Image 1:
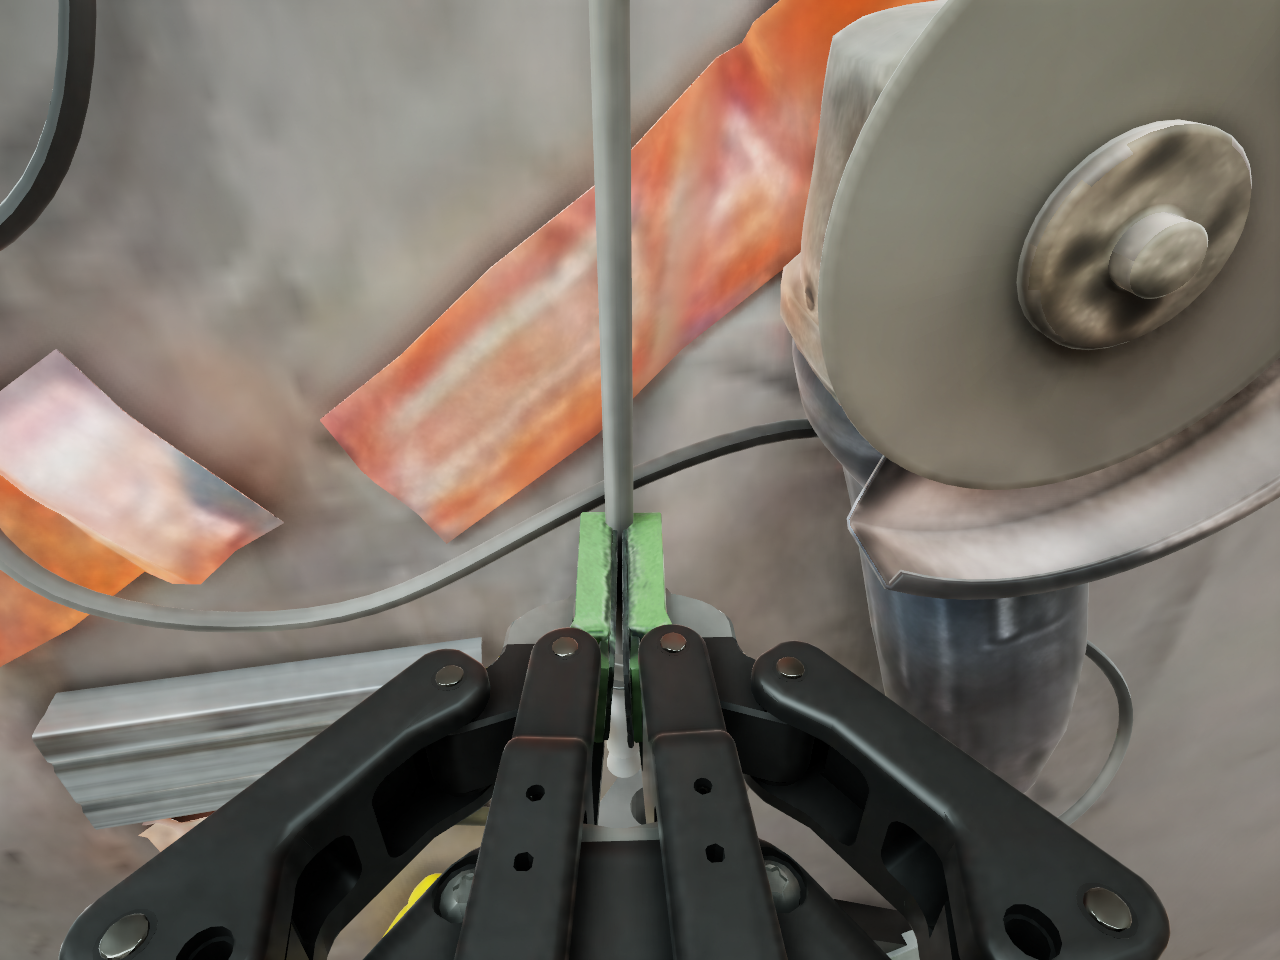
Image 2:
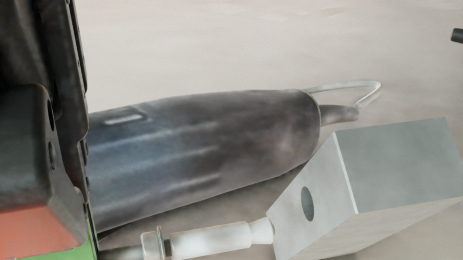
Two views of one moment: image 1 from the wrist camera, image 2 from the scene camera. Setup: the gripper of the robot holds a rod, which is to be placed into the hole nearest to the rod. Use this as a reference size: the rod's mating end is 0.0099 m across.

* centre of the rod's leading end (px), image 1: (624, 766)
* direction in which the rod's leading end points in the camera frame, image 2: [0.97, -0.13, 0.21]
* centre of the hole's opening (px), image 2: (307, 203)
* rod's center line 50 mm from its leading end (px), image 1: (621, 638)
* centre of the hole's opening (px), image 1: (653, 806)
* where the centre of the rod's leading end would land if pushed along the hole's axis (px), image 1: (624, 800)
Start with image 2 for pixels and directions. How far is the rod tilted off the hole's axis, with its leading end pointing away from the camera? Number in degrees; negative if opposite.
0
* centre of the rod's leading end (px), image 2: (273, 229)
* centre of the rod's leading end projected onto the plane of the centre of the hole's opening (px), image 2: (314, 222)
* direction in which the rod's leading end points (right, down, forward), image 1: [0.00, 0.85, 0.53]
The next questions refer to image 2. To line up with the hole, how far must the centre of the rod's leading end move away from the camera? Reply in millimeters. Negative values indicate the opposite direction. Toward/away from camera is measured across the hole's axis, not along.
4.5
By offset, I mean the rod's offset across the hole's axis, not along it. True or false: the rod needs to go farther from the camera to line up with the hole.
True
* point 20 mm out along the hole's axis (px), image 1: (654, 763)
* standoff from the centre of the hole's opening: 16.3 mm
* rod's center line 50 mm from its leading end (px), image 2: (135, 253)
